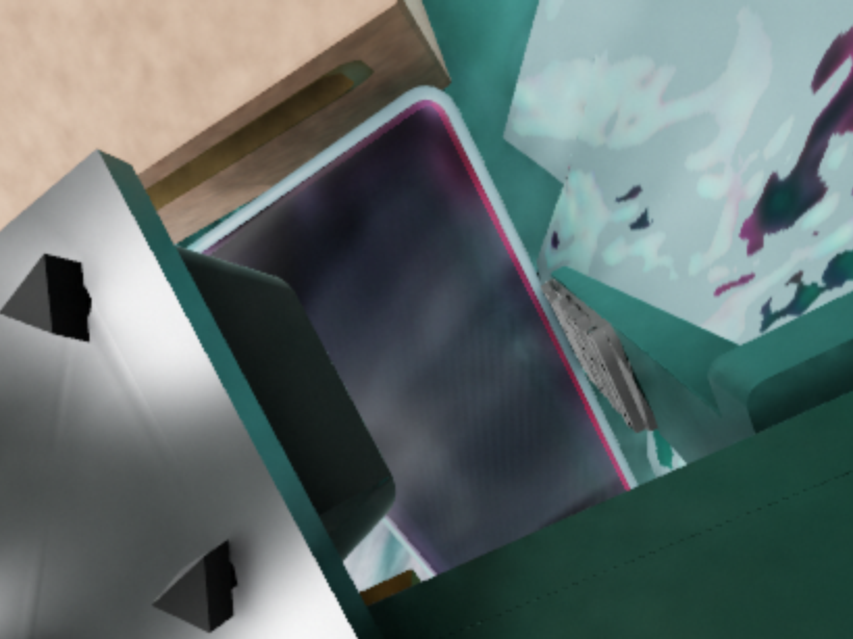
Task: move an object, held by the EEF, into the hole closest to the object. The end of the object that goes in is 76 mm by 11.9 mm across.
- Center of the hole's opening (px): (199,170)
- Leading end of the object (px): (294,174)
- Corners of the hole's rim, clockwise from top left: (58,247), (335,69), (358,84), (105,241)
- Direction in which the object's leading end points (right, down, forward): [-0.51, -0.76, -0.41]
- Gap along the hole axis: 8.3 mm
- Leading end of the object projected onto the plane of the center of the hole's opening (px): (274,135)
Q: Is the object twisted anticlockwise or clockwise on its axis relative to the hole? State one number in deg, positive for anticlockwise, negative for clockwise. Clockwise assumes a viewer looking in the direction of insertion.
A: -10
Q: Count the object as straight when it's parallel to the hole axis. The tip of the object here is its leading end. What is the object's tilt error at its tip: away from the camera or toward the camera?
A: The tip is off by 4° toward the camera.
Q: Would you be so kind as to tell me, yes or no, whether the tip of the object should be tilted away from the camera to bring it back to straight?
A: Yes
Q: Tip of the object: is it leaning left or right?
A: Left.
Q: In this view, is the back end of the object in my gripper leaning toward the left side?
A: No
